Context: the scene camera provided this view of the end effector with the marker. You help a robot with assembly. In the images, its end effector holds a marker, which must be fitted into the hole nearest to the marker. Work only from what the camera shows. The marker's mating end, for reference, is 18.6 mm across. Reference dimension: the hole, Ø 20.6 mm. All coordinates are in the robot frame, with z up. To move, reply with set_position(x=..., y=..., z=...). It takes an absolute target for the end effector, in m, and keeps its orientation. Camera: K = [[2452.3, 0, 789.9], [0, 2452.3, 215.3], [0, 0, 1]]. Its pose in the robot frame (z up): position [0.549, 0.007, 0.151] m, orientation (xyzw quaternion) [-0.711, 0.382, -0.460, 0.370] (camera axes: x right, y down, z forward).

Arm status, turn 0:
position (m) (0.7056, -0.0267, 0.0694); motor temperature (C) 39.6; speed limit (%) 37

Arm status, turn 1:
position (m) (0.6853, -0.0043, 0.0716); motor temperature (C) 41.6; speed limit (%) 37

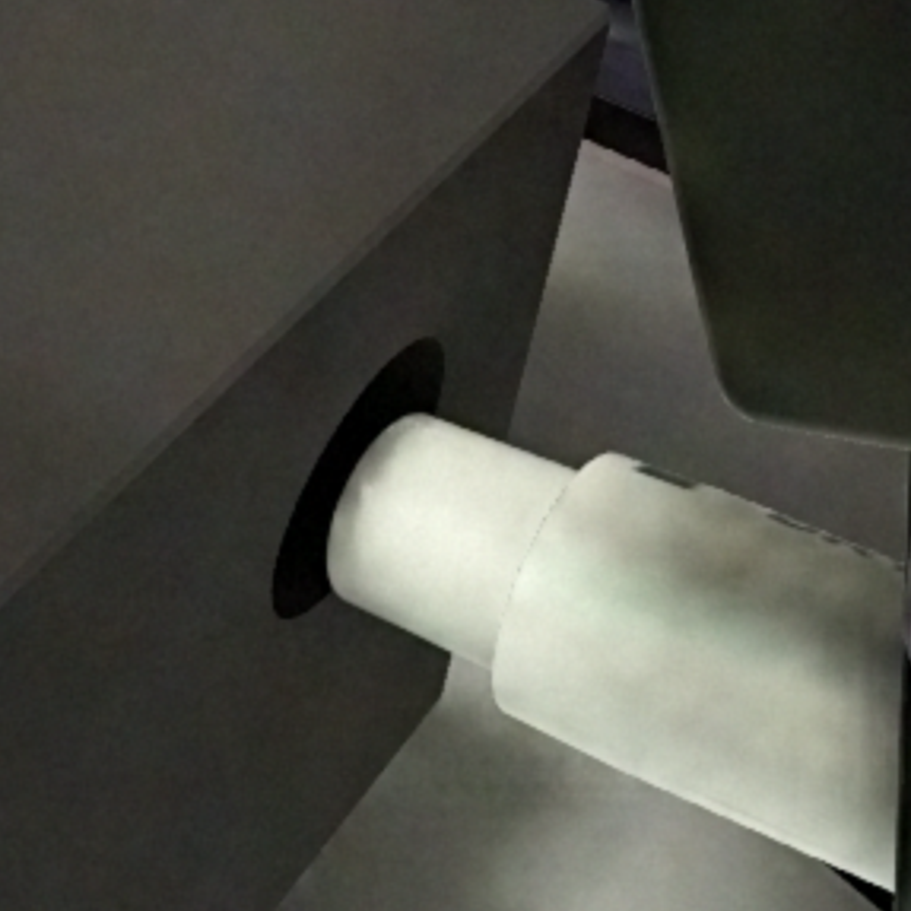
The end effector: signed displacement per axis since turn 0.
(-0.0203, 0.0224, 0.0022)
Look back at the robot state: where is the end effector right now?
(0.6853, -0.0043, 0.0716)
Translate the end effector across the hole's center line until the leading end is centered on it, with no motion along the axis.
set_position(x=0.6847, y=-0.0043, z=0.0730)
